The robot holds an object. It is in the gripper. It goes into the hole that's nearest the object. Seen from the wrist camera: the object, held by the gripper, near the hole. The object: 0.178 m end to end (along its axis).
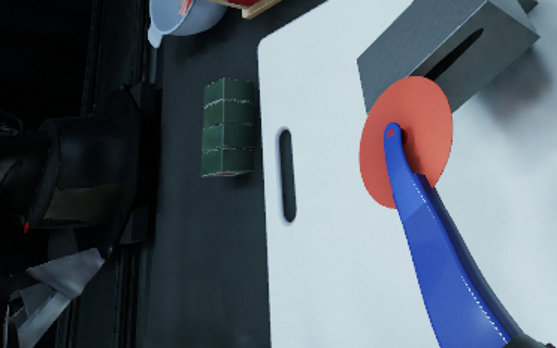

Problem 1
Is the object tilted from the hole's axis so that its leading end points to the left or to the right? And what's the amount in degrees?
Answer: left, 11.3 deg

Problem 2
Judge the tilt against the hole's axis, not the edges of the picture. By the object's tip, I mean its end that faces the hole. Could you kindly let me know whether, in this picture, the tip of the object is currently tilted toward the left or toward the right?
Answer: The tip is tilted toward the left.

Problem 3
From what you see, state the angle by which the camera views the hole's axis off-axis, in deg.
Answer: 46.5 deg

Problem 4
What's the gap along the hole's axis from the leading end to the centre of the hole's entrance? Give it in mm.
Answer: 3.5 mm

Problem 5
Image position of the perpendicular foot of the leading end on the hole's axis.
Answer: x=441, y=73

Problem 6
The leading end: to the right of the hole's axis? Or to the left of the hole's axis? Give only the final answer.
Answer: left

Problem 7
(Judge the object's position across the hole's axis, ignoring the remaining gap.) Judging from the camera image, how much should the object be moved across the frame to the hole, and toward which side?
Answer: 33.5 mm toward the right

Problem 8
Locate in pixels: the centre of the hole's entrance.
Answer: x=439, y=68

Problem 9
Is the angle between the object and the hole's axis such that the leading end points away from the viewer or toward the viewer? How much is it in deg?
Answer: away, 0.7 deg

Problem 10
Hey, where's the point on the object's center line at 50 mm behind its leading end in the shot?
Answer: x=419, y=171

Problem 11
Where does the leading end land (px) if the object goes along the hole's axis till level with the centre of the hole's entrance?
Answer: x=379, y=91

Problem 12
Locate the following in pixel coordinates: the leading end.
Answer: x=380, y=96
